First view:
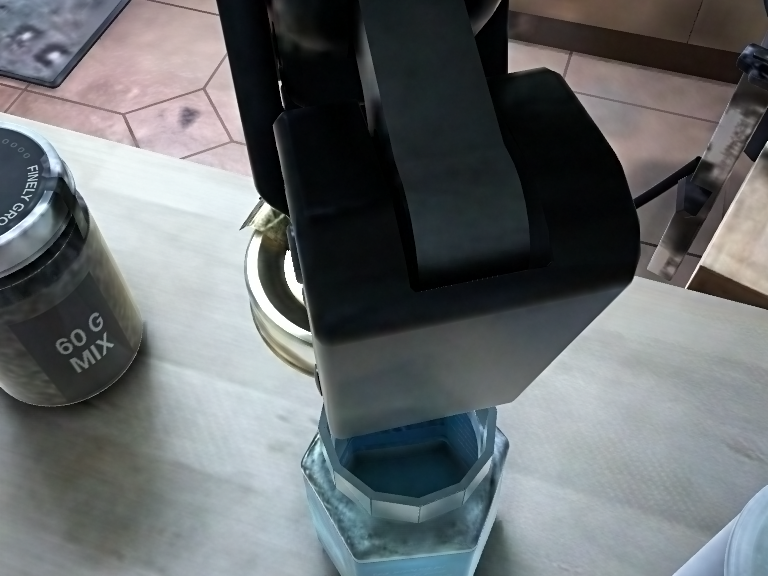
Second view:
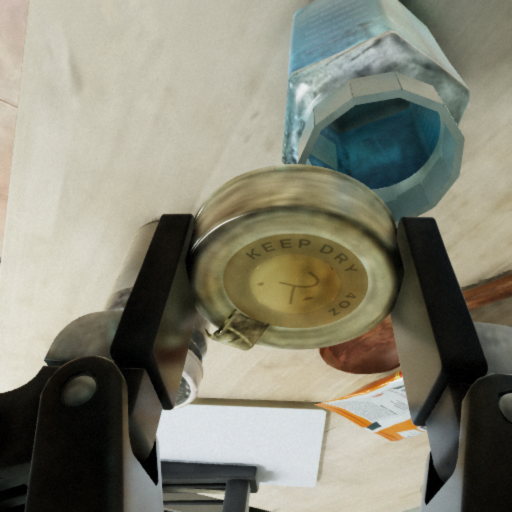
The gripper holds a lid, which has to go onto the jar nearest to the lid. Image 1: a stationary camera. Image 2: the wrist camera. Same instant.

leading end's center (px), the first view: x=357, y=289
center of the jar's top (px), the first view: x=408, y=418
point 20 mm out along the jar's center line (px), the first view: x=410, y=378
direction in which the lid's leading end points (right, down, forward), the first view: [0.02, 0.56, 0.83]
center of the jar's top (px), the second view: x=378, y=169
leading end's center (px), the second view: x=291, y=250
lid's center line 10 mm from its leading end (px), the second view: x=291, y=281
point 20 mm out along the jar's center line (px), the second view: x=390, y=216
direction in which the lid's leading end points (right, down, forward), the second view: [0.07, -0.70, 0.71]
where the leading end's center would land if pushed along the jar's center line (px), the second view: x=293, y=191
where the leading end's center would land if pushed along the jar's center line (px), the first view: x=360, y=344
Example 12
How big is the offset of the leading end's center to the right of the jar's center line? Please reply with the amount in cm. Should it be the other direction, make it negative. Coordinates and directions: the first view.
-1.16
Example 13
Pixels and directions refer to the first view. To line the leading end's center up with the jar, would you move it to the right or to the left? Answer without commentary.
right
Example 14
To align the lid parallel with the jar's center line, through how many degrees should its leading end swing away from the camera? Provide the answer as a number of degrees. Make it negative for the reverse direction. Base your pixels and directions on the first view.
-1
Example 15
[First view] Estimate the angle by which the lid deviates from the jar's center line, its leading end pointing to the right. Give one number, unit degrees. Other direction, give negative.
1
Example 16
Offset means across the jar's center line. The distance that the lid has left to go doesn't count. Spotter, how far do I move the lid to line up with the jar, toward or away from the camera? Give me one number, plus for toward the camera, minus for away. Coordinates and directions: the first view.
+20.6 mm
